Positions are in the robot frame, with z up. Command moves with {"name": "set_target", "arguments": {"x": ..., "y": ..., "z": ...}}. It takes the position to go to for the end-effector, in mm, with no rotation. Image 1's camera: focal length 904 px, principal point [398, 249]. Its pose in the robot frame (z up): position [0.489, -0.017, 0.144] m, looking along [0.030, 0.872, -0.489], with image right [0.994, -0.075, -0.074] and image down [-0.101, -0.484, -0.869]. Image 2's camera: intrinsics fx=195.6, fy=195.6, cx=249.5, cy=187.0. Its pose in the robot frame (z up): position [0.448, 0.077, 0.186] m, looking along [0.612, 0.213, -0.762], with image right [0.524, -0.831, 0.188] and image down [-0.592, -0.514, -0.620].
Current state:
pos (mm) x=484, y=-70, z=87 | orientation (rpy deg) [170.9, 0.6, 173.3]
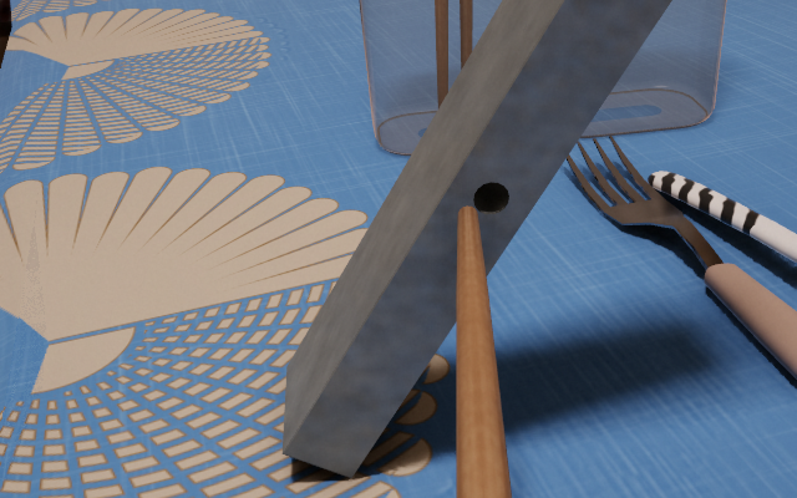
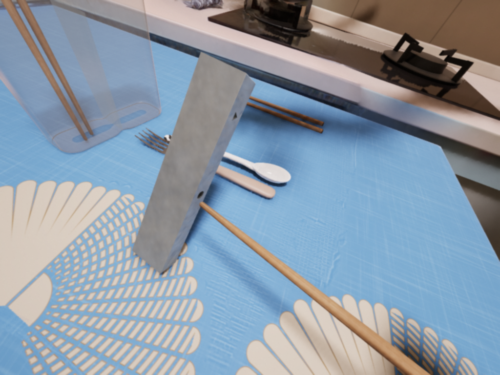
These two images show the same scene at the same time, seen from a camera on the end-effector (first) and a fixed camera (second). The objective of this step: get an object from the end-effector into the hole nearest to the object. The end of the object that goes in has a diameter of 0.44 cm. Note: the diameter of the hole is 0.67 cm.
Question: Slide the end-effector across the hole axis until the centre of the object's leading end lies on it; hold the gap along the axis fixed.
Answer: {"name": "set_target", "arguments": {"x": 489, "y": -70, "z": 87}}
